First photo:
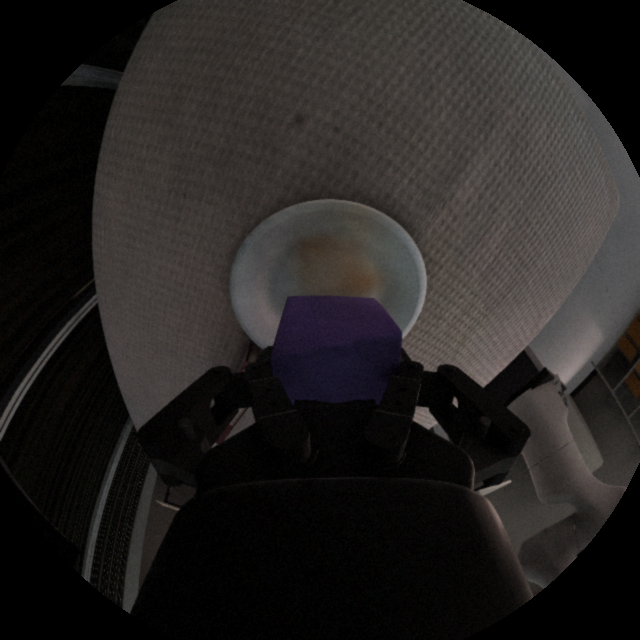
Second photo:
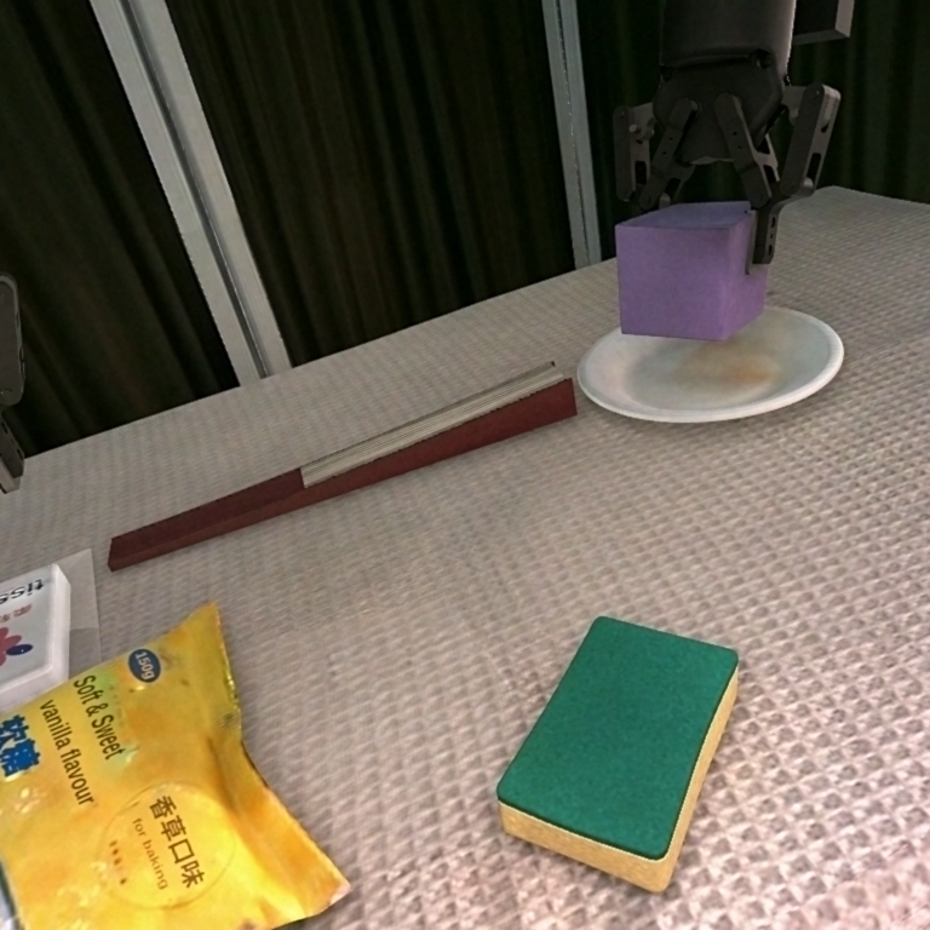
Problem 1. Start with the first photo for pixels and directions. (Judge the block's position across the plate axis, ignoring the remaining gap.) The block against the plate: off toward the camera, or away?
away

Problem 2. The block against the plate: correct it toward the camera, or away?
toward the camera

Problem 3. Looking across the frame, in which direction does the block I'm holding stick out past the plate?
To the right.

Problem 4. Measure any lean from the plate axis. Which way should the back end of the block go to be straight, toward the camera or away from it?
Away from the camera, by 6°.

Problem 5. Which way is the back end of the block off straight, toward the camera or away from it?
Toward the camera, by 6°.
